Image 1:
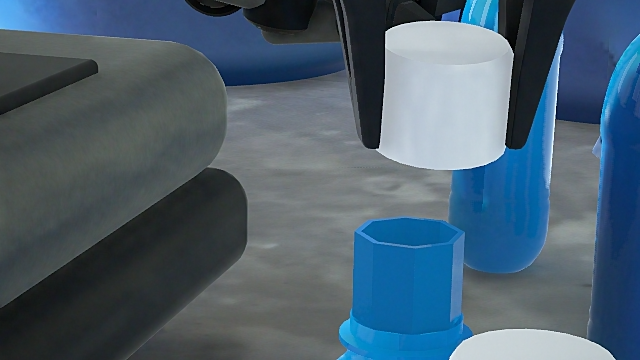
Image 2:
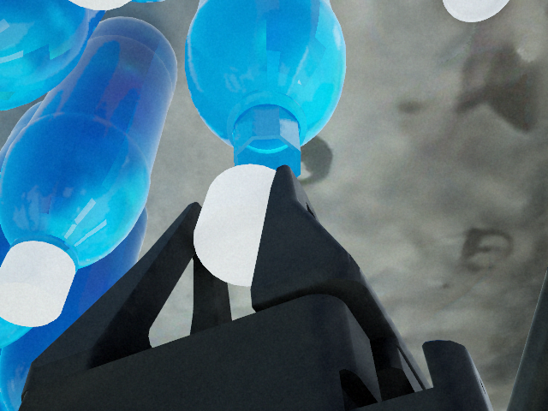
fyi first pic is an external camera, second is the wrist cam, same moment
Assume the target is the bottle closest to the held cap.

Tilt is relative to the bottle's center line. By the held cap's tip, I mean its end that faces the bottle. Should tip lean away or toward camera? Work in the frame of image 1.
toward

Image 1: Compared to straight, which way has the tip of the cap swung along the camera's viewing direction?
Away from the camera

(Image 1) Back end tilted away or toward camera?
toward

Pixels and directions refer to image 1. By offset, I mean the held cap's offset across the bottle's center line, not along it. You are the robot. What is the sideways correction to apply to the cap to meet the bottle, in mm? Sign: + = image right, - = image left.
-6 mm
